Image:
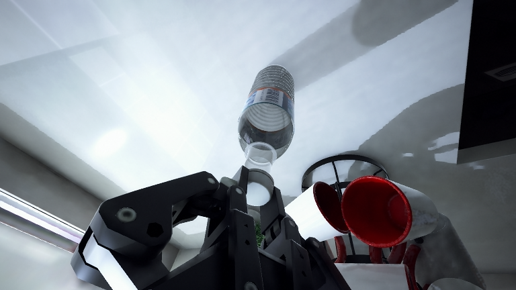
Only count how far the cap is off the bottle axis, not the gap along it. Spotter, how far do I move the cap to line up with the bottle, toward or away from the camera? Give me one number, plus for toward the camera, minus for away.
+4 mm

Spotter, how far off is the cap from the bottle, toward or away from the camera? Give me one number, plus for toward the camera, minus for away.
-4 mm

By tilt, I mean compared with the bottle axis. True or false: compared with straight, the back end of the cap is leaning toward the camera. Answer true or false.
true

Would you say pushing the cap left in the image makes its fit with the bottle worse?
No
